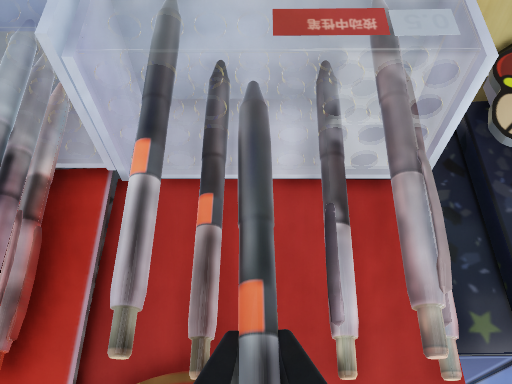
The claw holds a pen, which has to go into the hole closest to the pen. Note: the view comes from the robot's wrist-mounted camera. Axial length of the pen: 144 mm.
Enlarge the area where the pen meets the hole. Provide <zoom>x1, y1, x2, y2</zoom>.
<zoom>200, 30, 320, 150</zoom>
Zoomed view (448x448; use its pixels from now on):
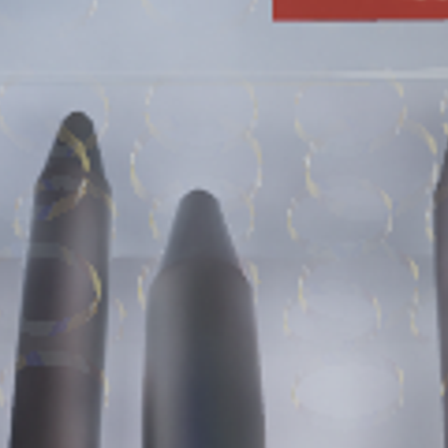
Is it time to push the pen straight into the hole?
Yes. It's lined up and straight, so push it straight in.
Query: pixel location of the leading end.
[198, 197]
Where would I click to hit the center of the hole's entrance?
[196, 173]
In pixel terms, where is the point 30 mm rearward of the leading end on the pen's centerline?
[203, 443]
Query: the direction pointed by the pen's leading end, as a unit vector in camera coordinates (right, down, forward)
[-0.02, -0.84, 0.54]
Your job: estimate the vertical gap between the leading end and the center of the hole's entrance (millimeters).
5.1 mm
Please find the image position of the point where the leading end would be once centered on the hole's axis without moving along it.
[196, 210]
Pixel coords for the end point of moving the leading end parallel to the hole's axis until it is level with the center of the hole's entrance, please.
[198, 160]
